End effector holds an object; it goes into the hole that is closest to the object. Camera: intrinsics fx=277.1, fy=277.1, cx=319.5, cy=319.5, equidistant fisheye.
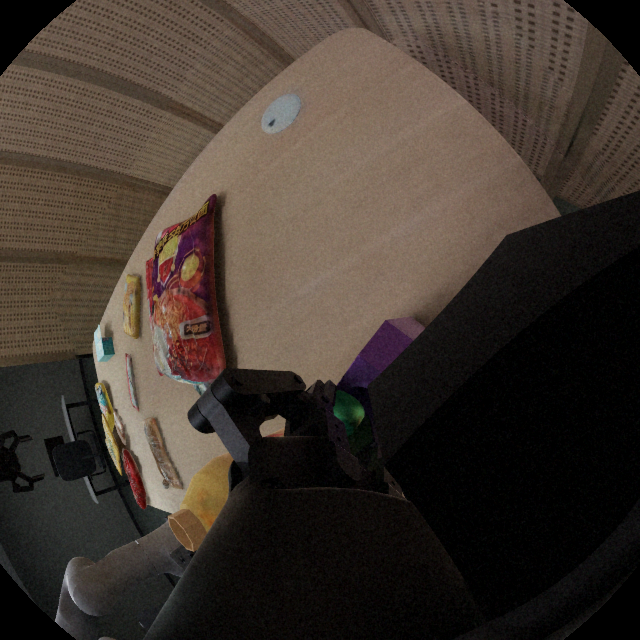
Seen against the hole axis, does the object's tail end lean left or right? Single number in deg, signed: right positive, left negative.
3

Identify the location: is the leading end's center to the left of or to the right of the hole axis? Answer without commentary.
left

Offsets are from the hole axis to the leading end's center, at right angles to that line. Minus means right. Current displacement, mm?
13 mm

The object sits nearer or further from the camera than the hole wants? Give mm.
Further, 10 mm.

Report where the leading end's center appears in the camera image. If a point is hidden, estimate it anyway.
(345, 404)

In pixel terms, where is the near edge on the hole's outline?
(377, 393)

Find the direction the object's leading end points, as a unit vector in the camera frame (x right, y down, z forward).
[0.52, -0.55, 0.65]

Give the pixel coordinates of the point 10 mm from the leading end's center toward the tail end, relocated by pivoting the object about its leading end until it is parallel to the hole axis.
(337, 414)
